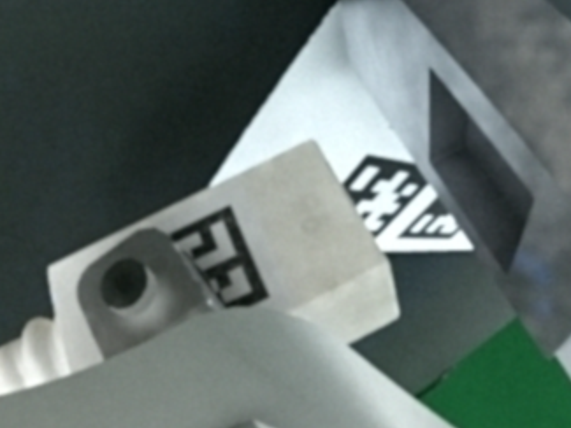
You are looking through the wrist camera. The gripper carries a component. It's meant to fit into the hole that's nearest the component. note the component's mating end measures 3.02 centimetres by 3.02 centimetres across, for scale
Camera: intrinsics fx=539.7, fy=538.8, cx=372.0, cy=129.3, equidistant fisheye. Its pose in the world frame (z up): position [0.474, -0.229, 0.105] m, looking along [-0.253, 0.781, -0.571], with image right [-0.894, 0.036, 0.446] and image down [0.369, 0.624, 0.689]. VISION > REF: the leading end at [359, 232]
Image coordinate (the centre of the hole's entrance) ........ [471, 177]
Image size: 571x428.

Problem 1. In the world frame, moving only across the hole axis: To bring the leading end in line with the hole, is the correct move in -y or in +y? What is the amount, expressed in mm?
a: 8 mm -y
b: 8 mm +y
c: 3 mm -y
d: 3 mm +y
a
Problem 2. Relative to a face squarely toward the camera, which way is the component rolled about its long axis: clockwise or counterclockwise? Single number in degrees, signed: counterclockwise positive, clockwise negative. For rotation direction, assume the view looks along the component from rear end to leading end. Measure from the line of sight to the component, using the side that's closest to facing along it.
+26
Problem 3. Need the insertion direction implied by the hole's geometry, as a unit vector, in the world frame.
[-1.00, -0.05, 0.00]
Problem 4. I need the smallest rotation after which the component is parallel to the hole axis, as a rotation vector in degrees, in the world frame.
[0, 1, -1]
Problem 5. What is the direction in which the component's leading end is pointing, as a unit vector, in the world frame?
[-1.00, -0.07, -0.02]
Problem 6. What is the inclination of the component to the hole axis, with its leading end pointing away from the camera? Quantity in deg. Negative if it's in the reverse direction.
-1
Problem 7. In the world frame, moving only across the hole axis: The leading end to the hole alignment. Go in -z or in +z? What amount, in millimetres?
+z, 4 mm
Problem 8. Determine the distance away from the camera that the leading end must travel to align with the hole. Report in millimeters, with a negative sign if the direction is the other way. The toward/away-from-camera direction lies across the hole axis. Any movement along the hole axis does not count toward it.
-9
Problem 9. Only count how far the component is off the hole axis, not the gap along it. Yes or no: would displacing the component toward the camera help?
Yes
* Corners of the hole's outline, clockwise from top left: [428, 63], [535, 198], [507, 277], [428, 162]
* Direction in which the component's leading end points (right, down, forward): [0.88, -0.43, 0.21]
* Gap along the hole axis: 23 mm
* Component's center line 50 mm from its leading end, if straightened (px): [133, 333]
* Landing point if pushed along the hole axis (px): [458, 183]
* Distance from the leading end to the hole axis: 9 mm
